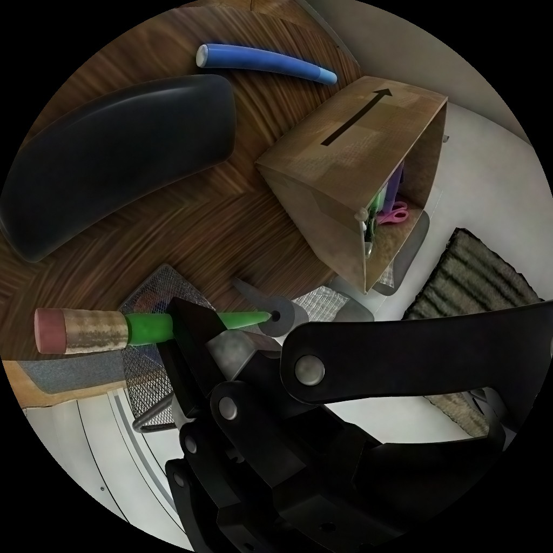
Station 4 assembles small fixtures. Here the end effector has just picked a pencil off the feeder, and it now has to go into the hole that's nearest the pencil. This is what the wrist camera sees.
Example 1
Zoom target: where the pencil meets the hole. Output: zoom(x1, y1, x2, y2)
zoom(210, 260, 310, 360)
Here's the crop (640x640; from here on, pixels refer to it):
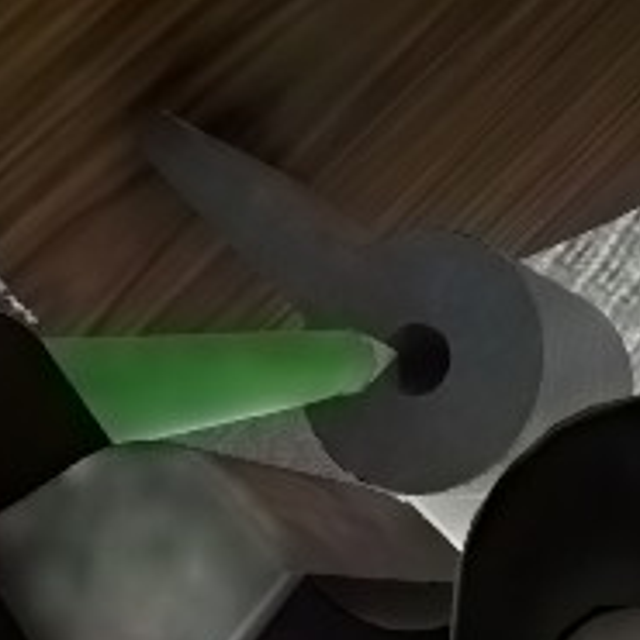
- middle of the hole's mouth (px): [415, 359]
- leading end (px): [392, 354]
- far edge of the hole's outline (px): [383, 349]
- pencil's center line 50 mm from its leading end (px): [281, 369]
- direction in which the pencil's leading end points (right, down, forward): [0.23, 0.15, 0.96]
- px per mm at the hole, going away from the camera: 5.9
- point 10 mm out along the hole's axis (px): [388, 351]
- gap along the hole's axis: 3 mm
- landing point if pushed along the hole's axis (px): [399, 356]
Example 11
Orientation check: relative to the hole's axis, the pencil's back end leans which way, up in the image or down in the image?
down
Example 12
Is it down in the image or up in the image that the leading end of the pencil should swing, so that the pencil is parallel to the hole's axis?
down
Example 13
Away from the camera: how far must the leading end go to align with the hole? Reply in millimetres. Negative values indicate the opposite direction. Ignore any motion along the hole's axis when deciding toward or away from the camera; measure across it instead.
-3
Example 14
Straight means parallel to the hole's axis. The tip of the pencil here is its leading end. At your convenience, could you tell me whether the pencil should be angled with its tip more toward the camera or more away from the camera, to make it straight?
Toward
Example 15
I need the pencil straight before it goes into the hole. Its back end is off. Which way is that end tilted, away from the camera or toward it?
Toward the camera.
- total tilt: 14°
